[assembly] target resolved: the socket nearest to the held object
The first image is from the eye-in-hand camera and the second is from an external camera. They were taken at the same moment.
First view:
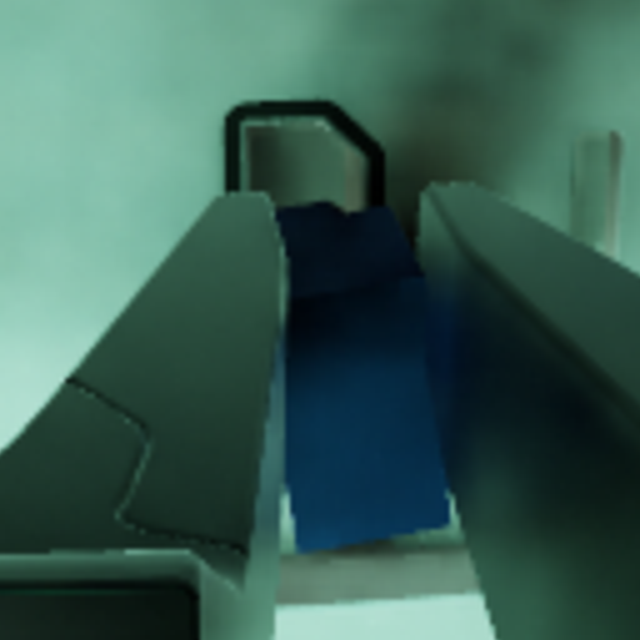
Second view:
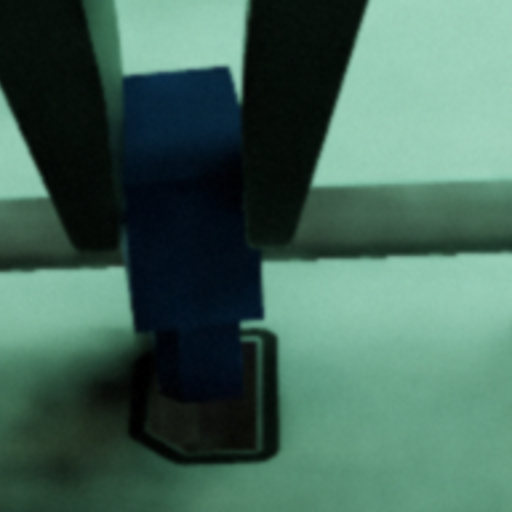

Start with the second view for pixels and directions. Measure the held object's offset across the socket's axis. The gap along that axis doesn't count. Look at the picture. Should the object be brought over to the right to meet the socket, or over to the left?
right
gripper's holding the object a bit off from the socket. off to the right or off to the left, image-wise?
to the left
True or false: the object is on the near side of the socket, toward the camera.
False
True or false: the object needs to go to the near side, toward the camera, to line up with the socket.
True
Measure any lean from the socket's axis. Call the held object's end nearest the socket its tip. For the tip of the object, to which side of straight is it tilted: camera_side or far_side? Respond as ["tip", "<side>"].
["tip", "far_side"]
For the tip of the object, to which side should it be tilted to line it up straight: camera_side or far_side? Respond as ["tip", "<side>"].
["tip", "camera_side"]
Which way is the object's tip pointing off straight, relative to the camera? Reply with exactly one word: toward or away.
away
